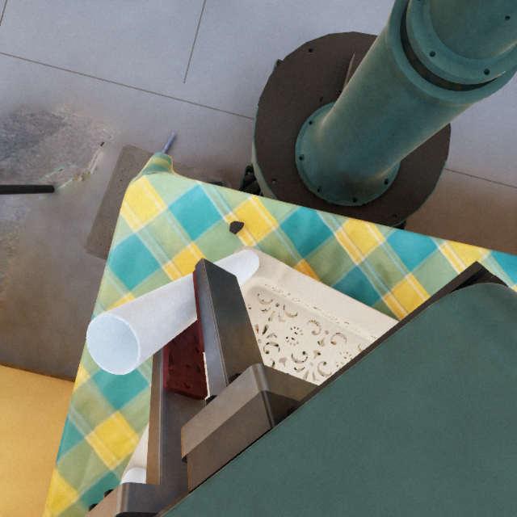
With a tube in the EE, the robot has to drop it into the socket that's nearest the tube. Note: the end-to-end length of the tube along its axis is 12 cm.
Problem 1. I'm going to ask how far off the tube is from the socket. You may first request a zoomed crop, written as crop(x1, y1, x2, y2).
crop(210, 220, 310, 320)
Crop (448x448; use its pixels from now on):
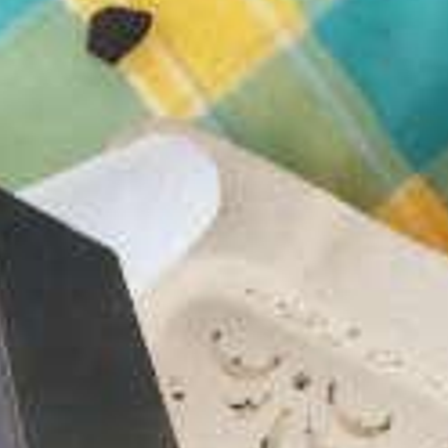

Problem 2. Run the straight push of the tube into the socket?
Not yet. Swing the tube's rear end 18 degrees to the right and 11 degrees toward the top of the picture, pivoting on its bottom. Shift the tube 0.6 mm to the left. Then push it straight in.

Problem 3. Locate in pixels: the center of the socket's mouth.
[163, 189]

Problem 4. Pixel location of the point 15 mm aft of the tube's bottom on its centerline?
[132, 212]

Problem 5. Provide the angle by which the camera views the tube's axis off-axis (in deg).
21

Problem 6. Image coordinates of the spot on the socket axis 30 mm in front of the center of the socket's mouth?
[163, 188]

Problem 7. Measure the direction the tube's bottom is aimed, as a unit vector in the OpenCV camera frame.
[0.28, -0.18, 0.94]

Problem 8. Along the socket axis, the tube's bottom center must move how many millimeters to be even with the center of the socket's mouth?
Hard to tell when looking along the axis: roughly 1 to 23 mm. A side view would help.

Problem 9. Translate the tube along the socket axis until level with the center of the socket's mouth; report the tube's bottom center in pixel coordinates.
[168, 190]
